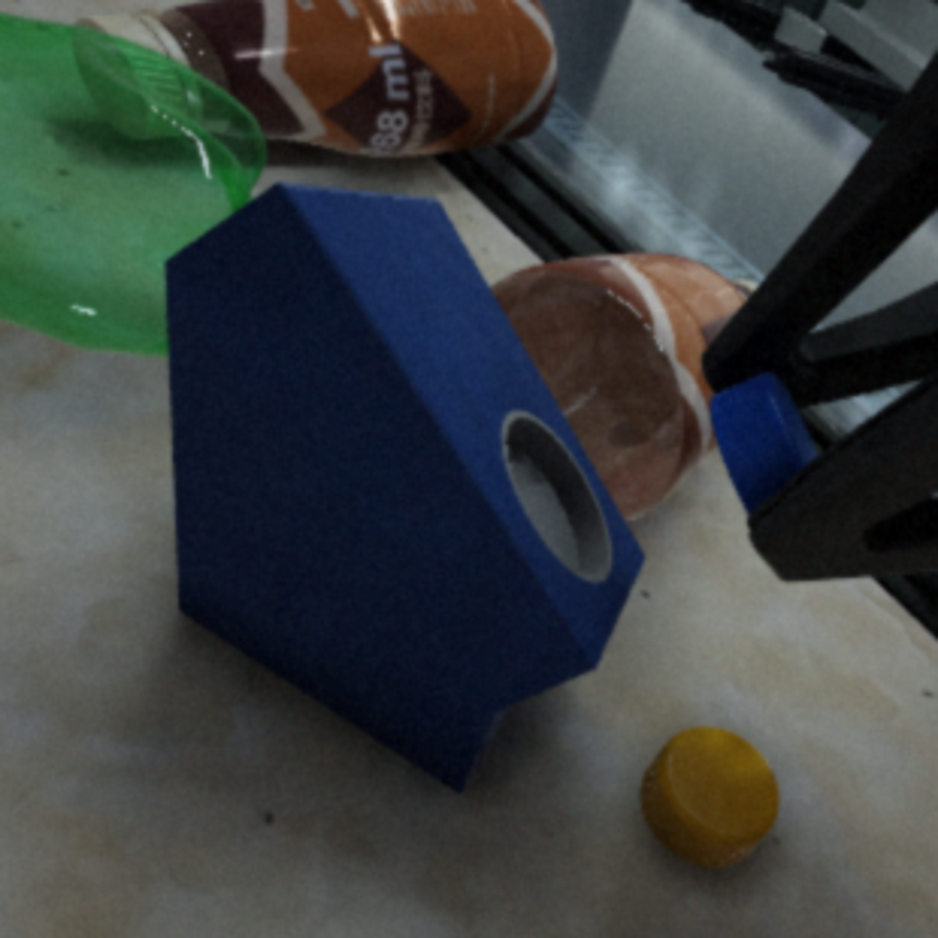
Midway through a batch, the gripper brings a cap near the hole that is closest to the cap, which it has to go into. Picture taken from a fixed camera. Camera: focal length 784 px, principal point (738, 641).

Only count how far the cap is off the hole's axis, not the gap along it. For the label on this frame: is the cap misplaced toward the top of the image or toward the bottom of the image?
Bottom
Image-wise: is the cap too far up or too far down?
Too far down
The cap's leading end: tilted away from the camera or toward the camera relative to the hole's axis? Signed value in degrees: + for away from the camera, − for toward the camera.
1
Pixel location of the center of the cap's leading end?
(748, 477)
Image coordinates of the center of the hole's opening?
(561, 497)
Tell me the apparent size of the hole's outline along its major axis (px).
177 px
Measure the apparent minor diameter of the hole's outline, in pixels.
64 px
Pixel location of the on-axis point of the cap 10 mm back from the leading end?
(801, 453)
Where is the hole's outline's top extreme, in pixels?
(519, 417)
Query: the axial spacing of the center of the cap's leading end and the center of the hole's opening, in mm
31.8 mm
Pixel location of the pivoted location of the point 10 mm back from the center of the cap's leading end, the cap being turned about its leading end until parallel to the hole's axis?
(801, 452)
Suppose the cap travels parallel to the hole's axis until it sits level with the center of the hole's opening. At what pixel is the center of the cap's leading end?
(593, 551)
